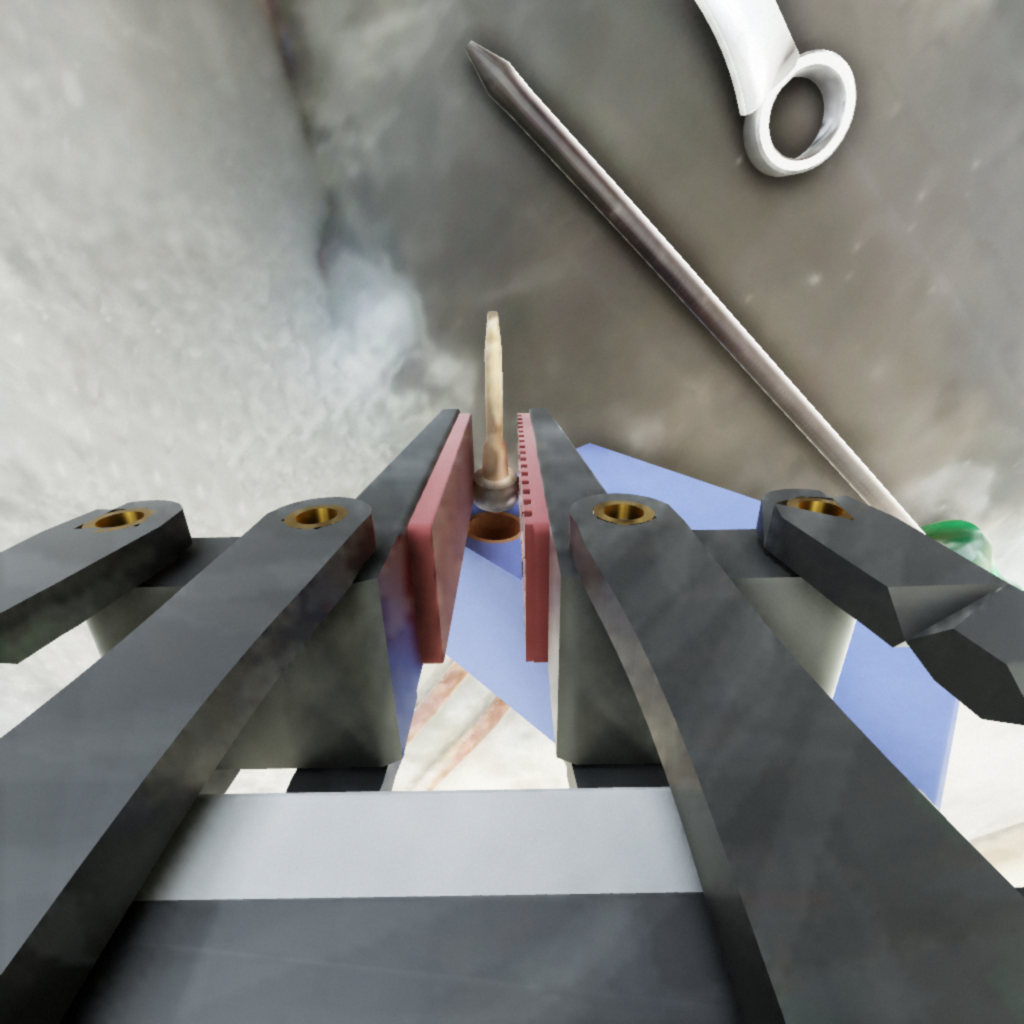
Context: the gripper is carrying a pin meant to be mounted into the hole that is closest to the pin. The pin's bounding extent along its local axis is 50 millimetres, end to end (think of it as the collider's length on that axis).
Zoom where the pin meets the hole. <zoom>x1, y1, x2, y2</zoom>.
<zoom>350, 320, 670, 640</zoom>
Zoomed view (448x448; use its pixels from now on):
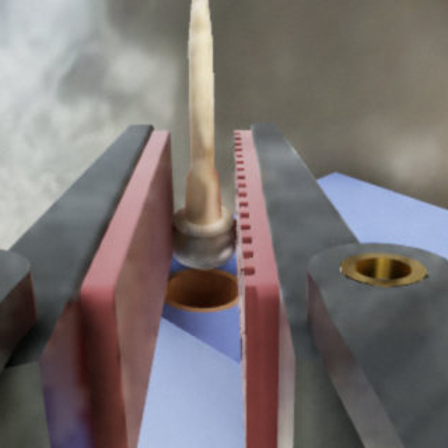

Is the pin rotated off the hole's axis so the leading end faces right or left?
Right

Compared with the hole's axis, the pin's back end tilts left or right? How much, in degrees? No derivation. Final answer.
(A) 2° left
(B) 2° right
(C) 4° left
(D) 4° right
A

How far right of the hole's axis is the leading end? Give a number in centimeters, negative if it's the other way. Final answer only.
0.02

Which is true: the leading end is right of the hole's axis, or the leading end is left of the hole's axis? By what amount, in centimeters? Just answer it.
0.02 cm right

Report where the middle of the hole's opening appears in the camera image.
[202, 289]

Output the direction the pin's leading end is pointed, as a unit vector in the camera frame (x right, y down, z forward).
[-0.01, 0.76, 0.65]

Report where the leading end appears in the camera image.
[204, 258]

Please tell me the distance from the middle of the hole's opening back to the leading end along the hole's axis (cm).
0.39

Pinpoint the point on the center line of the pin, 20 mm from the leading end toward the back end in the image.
[202, 167]

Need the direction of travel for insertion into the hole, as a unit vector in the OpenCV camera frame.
[-0.03, 0.87, 0.49]

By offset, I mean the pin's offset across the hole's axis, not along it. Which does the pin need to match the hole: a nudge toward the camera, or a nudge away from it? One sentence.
It needs a nudge toward the camera.

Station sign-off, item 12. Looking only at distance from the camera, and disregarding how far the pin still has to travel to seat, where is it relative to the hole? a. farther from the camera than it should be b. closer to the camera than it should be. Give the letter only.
a

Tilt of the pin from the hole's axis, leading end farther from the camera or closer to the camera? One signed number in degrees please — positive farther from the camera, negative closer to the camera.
11

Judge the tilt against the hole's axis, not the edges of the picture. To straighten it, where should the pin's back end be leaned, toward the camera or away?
It should be leaned away from the camera.

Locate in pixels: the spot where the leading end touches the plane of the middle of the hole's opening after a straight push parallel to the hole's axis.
[203, 275]
